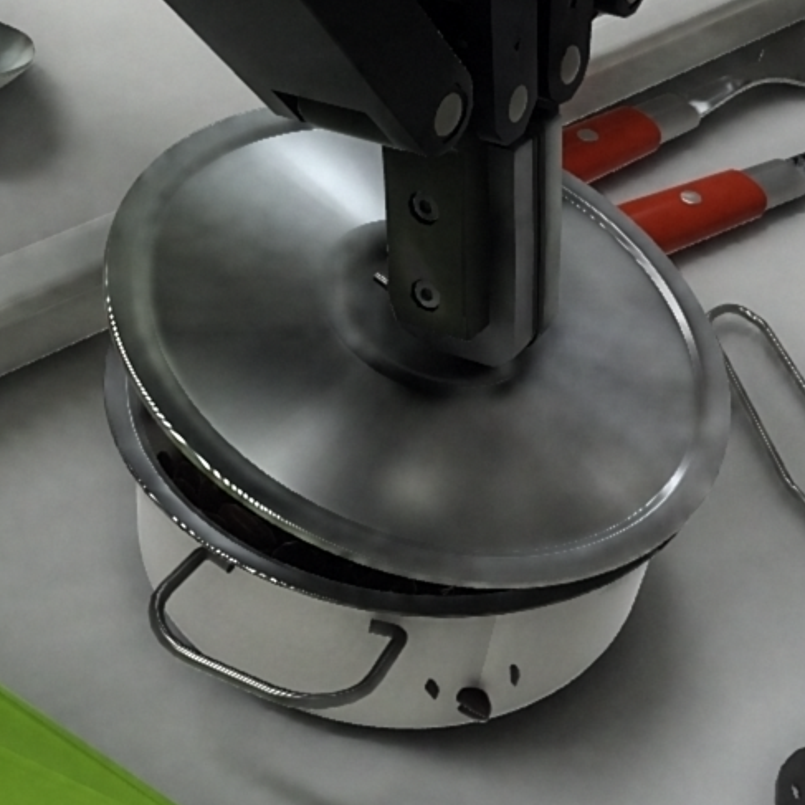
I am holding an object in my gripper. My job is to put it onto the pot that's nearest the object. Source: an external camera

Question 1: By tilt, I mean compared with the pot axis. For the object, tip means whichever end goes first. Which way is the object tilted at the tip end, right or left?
Left
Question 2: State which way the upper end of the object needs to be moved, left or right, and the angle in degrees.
Left, 11 degrees
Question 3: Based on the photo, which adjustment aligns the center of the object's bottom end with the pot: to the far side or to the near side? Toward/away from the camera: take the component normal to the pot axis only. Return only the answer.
far side
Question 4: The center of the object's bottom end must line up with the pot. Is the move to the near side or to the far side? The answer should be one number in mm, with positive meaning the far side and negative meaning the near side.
6.9
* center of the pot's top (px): (417, 386)
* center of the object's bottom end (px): (429, 327)
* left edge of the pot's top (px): (108, 338)
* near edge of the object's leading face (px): (385, 576)
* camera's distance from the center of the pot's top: 30.9 cm
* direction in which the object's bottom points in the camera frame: [-0.35, 0.65, 0.67]
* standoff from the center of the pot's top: 18.3 mm
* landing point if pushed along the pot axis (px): (415, 414)
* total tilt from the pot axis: 12°
